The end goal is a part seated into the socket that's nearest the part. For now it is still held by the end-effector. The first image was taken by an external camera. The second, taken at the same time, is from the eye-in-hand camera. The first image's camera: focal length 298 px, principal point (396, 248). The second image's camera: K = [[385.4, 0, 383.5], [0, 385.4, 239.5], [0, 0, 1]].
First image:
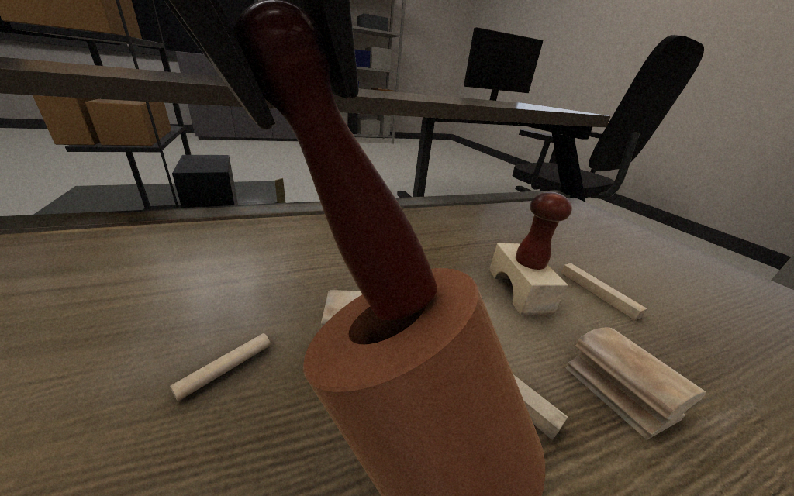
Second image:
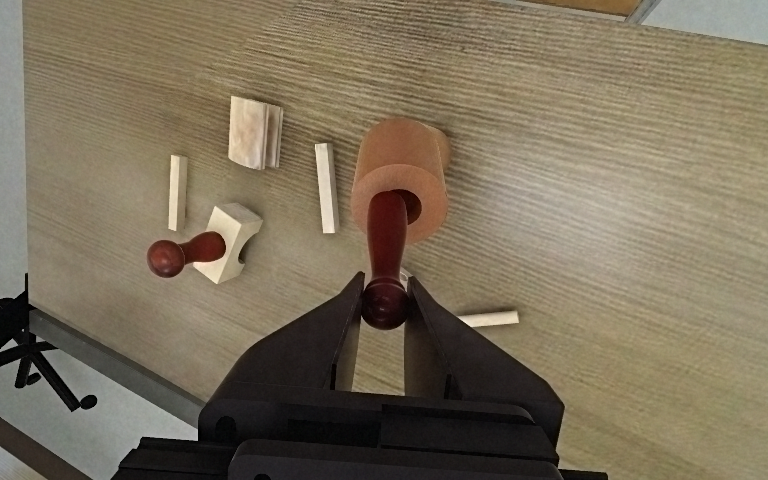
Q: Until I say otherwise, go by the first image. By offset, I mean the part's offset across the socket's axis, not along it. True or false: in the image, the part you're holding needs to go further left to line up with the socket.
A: True
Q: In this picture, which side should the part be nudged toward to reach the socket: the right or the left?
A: It should be nudged toward the left.
